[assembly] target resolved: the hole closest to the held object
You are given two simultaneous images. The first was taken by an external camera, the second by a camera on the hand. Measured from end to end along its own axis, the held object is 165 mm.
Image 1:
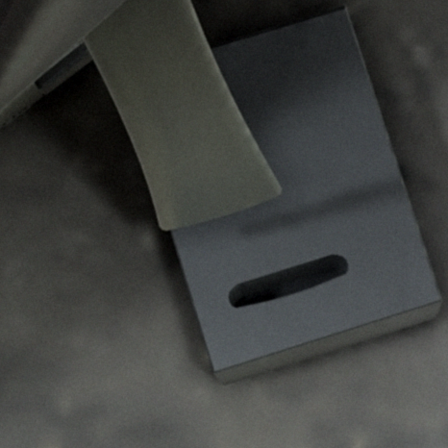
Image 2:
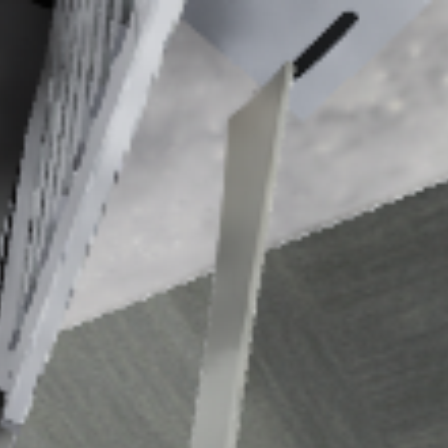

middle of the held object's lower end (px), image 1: [221, 208]
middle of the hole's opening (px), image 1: [288, 281]
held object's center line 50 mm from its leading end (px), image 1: [177, 118]
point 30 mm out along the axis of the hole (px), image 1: [278, 241]
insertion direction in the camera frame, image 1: [-0.05, 0.18, 0.98]
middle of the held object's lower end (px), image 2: [260, 92]
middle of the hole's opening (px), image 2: [321, 46]
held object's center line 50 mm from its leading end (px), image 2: [244, 298]
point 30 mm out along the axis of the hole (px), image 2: [315, 152]
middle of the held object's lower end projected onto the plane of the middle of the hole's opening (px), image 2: [266, 38]
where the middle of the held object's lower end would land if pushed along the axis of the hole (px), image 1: [230, 231]

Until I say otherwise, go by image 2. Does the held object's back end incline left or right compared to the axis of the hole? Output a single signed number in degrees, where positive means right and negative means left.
+1

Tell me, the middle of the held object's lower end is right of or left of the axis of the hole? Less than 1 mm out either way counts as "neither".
left

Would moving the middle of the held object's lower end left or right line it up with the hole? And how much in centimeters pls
right, 0.93 cm

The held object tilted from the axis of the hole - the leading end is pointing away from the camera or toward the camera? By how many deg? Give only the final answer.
toward, 1°

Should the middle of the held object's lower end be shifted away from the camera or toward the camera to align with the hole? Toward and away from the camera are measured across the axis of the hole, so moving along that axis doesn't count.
away

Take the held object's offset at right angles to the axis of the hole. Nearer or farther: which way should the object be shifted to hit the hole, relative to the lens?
Farther

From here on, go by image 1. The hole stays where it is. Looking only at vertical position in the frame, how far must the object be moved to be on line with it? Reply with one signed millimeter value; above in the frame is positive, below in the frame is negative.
-6.1 mm

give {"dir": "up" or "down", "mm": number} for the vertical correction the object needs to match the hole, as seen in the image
{"dir": "down", "mm": 6.1}
